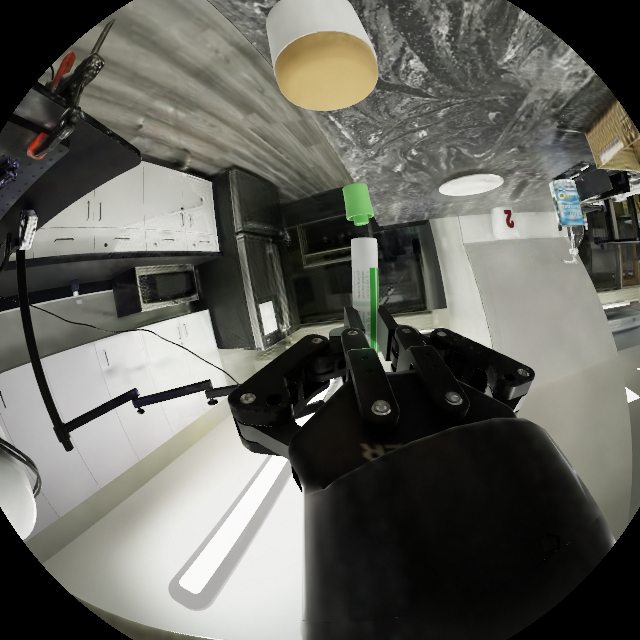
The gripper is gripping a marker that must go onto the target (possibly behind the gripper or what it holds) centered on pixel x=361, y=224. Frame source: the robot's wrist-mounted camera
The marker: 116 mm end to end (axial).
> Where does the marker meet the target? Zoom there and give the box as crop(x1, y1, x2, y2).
crop(310, 180, 410, 280)
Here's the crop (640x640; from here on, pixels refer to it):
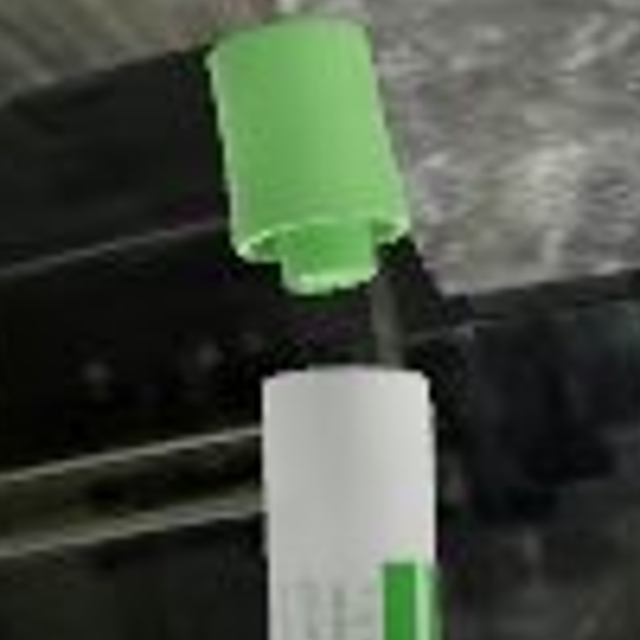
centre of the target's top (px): (331, 282)
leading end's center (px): (345, 378)
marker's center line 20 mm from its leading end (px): (352, 573)
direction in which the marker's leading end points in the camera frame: [-0.04, -0.99, -0.17]
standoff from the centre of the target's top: 11 mm
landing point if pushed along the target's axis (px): (326, 274)
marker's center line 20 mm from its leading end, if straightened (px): (376, 571)

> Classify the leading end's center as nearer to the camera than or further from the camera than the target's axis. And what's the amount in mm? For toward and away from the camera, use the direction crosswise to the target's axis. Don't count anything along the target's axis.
Unclear from this view: somewhere between 10 mm nearer and 5 mm further. A closer look or another angle would help.

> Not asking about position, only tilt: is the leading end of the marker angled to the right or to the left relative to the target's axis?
right

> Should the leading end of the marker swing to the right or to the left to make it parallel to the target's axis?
left
